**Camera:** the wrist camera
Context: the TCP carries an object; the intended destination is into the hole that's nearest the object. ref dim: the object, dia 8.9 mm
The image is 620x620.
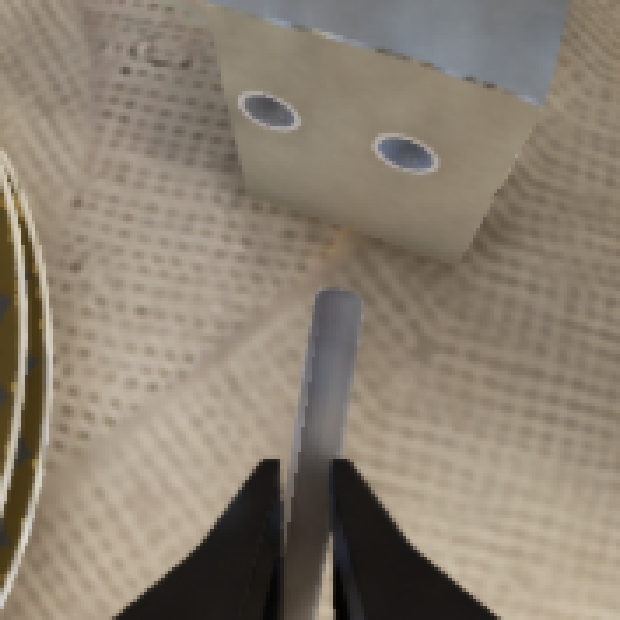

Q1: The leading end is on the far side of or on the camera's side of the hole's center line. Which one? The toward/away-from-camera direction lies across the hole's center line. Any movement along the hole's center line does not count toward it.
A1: Camera's side

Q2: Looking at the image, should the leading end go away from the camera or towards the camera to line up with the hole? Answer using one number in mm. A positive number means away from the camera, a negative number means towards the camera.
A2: 7

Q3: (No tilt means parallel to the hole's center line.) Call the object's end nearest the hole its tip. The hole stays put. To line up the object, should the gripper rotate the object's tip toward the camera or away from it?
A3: Rotate the tip 7° away from the camera.

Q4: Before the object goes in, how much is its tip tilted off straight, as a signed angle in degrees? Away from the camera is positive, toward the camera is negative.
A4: -7°

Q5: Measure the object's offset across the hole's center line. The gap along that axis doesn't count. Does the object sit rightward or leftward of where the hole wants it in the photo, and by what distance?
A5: Leftward, 3 mm

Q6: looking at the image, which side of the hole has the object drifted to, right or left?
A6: left
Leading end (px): [340, 291]
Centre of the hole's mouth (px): [405, 154]
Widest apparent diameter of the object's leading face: 50 px
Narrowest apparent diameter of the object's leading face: 9 px
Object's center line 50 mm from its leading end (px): [297, 574]
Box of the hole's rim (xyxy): [378, 137, 433, 170]
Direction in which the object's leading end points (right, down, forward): [0.15, -0.98, 0.11]
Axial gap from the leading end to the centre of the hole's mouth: 34 mm
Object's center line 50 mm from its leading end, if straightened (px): [238, 565]
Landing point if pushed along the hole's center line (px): [399, 132]
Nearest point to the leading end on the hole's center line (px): [350, 307]
